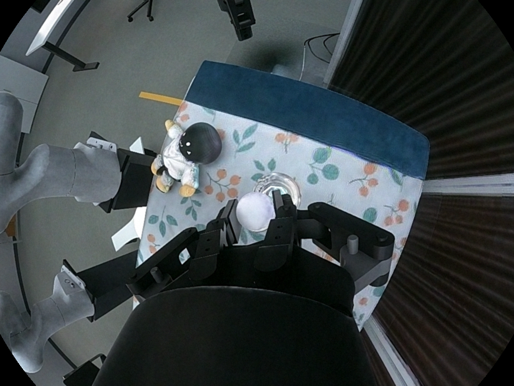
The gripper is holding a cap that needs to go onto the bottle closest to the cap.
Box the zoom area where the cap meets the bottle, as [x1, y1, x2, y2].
[200, 170, 300, 270]
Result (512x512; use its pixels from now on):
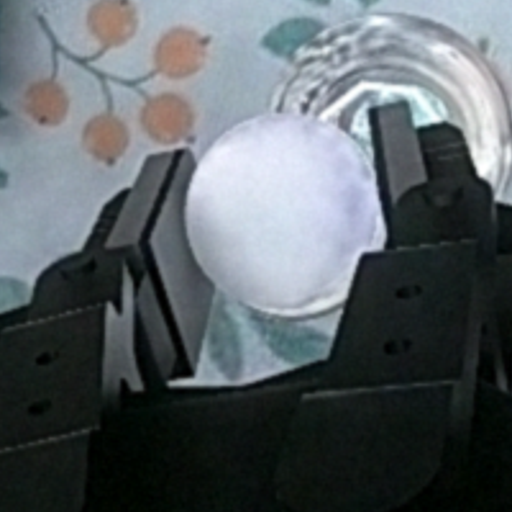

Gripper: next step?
Swing the cap's back end 3.0 degrees to the right and 15.4 degrees toward the bottom of the picture, pivoting on its leading end. Move the cap 12.7 mm to the right and 11.0 mm toward the top of the picture. Then guide it straight on.

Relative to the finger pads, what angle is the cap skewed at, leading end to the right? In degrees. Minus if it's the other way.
+0.1

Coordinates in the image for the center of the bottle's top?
[381, 150]

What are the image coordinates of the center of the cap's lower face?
[296, 224]

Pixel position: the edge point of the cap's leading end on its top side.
[300, 129]

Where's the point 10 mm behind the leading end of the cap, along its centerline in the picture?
[285, 213]

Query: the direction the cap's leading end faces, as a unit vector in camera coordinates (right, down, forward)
[0.17, 0.26, 0.95]

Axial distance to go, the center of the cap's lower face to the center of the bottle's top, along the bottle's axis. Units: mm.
Unclear from nearly end-on: probably 12 to 32 mm. A side view would help.

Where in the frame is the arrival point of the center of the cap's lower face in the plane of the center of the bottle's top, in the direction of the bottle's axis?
[311, 210]
